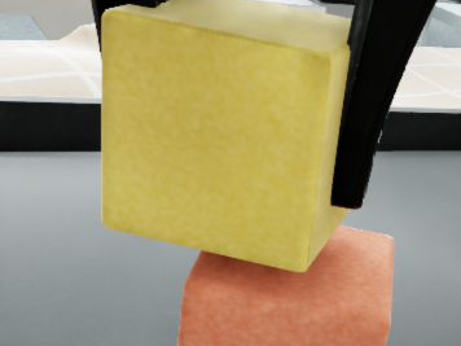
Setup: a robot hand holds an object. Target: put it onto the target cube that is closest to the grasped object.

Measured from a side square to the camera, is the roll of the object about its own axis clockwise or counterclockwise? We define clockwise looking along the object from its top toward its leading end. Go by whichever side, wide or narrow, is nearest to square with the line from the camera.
Clockwise
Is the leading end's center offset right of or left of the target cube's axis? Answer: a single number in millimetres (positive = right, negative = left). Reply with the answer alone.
-12
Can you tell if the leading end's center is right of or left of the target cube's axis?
Left
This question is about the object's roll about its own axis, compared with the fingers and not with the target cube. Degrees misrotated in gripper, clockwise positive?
+9°
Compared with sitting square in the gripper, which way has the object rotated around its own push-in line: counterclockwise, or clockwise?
It has rotated clockwise, by 9 degrees.
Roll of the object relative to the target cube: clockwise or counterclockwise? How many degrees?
Clockwise, 10°
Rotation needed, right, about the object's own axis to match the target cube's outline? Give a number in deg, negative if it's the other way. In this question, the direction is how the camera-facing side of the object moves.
10
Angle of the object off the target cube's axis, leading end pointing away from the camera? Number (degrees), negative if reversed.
-2
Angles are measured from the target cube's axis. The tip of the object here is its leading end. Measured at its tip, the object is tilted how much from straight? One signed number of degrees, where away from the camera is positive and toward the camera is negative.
-2°
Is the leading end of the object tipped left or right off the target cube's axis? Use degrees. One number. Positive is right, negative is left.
3
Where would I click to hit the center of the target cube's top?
(300, 254)
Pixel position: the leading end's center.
(239, 217)
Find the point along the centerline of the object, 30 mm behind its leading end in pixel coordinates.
(252, 45)
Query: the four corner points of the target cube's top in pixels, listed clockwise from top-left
(224, 199), (395, 233), (391, 319), (182, 280)
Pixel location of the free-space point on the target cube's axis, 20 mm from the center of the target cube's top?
(318, 150)
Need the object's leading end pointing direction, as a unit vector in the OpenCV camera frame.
[-0.17, 0.88, 0.44]
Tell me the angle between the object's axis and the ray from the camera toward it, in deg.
67°
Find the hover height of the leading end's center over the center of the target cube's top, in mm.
5 mm
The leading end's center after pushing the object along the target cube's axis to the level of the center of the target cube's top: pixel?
(235, 242)
